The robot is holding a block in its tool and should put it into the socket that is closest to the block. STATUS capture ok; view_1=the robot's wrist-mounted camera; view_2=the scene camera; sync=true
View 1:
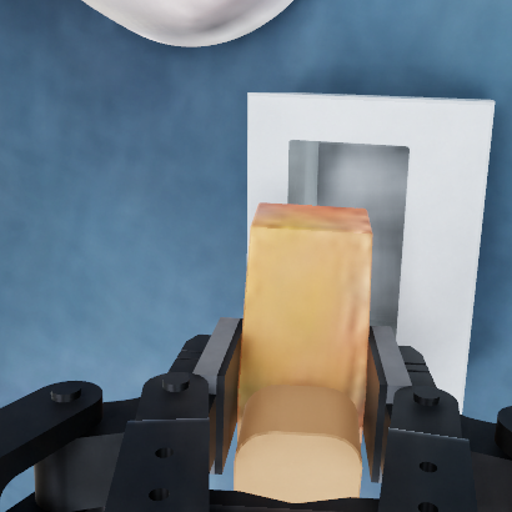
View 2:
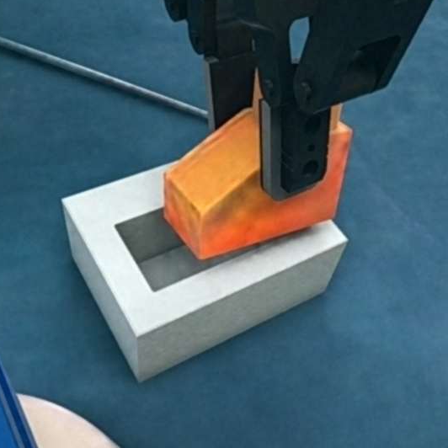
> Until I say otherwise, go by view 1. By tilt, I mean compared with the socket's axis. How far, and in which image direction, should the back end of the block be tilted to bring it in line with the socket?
15° to the left
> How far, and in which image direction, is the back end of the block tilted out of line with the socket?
15° to the right
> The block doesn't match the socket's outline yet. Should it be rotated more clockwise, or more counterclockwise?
It should be rotated more counterclockwise.
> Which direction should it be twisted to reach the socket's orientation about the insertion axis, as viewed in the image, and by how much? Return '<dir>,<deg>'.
counterclockwise,2
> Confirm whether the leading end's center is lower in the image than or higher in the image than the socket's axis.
lower
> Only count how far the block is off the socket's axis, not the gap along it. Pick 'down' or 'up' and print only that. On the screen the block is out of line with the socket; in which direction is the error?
down
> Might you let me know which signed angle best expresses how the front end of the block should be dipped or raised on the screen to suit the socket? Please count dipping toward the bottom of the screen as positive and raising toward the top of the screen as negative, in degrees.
+6°
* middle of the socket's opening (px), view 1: (342, 254)
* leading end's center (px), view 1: (306, 305)
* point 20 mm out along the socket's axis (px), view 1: (326, 273)
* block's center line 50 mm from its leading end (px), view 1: (301, 407)
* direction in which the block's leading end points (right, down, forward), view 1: [0.01, -0.35, 0.94]
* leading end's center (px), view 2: (250, 216)
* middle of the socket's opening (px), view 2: (208, 227)
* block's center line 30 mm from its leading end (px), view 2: (257, 149)
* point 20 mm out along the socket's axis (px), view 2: (212, 195)
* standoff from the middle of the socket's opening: 8.7 mm
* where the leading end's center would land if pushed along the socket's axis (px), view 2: (247, 230)
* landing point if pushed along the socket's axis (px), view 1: (314, 295)
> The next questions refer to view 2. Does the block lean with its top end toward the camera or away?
away
